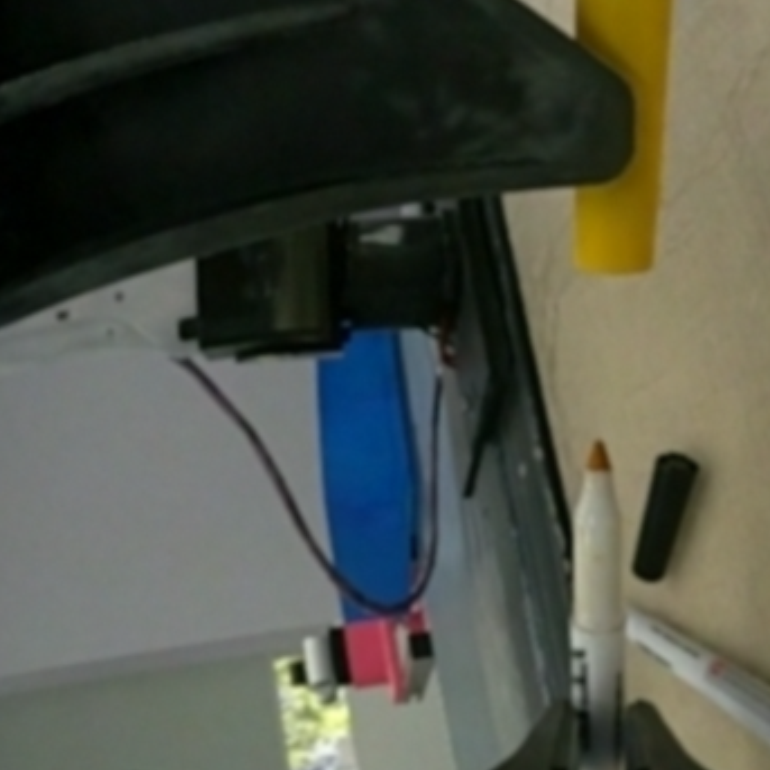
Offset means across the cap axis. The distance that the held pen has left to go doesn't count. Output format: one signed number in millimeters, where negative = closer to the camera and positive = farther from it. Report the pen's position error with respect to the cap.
-2.1

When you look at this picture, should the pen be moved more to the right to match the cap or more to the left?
right

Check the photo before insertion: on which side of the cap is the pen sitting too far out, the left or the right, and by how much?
The left, 1.7 mm

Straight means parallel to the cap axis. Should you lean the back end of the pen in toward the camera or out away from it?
away

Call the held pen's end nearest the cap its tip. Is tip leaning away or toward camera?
away

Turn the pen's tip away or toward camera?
toward
